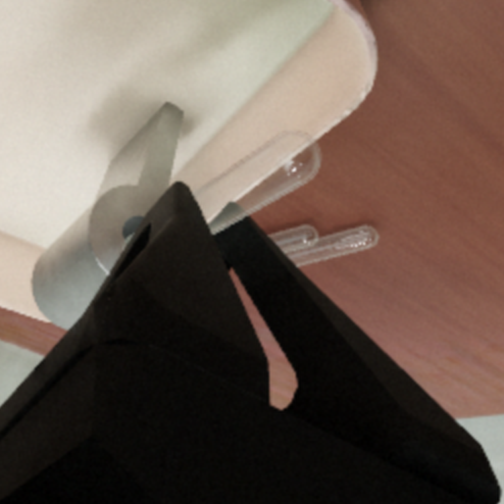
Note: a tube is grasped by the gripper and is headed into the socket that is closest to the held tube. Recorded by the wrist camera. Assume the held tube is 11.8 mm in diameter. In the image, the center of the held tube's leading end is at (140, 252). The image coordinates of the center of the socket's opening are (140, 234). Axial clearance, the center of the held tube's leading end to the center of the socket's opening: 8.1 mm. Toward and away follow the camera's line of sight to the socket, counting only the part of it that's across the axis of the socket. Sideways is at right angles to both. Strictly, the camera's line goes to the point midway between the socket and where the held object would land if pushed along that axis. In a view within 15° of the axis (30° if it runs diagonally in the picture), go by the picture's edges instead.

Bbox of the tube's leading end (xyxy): [122, 233, 157, 272]
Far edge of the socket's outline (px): (154, 224)
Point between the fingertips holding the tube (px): (193, 208)
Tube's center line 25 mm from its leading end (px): (183, 225)
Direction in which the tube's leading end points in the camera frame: [-0.55, 0.43, 0.72]
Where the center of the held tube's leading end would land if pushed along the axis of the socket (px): (127, 261)
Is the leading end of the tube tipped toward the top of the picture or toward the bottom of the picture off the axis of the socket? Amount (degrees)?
2° up
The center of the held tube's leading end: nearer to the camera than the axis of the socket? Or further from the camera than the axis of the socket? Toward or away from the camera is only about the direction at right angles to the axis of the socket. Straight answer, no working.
Nearer
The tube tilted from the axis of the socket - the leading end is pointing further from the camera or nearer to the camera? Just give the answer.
Further
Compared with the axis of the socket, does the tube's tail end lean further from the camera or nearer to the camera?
Nearer
